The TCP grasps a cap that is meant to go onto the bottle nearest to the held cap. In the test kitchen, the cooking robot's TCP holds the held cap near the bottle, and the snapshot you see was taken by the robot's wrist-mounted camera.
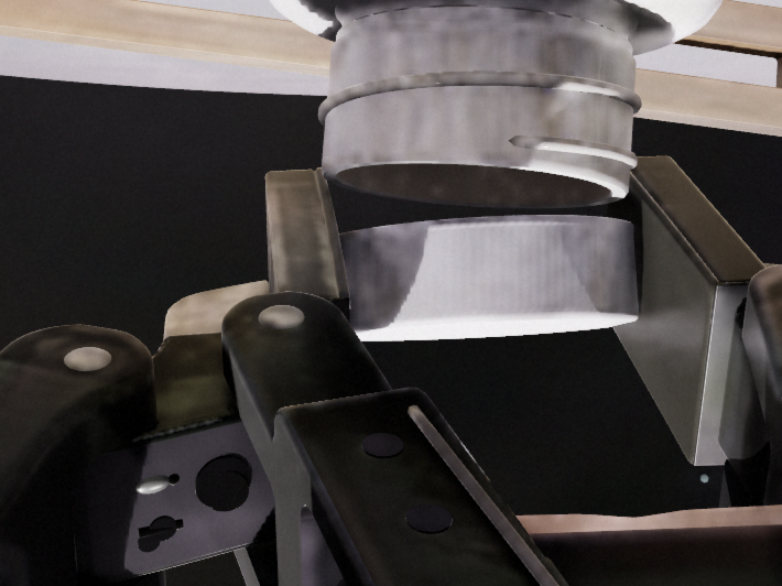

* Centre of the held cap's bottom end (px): (469, 238)
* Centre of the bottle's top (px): (471, 186)
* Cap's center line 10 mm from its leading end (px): (474, 319)
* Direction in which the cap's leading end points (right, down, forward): [-0.04, -0.99, 0.14]
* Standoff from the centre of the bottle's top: 0.46 cm
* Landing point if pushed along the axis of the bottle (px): (471, 202)
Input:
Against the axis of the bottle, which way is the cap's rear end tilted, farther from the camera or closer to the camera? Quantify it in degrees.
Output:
Closer, 1°
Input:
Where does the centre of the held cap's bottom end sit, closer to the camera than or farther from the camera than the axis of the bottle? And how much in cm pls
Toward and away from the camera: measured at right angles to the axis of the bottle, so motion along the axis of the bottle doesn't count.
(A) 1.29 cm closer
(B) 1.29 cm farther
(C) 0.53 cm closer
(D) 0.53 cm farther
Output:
B
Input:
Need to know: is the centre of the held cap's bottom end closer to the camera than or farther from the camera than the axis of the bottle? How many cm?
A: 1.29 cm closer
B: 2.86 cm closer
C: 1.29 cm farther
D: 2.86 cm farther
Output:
C
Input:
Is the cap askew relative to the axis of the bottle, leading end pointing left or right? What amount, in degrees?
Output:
Left, 8°
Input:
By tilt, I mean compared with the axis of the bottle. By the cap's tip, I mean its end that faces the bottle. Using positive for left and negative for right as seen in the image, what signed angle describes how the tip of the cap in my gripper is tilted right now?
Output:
8°
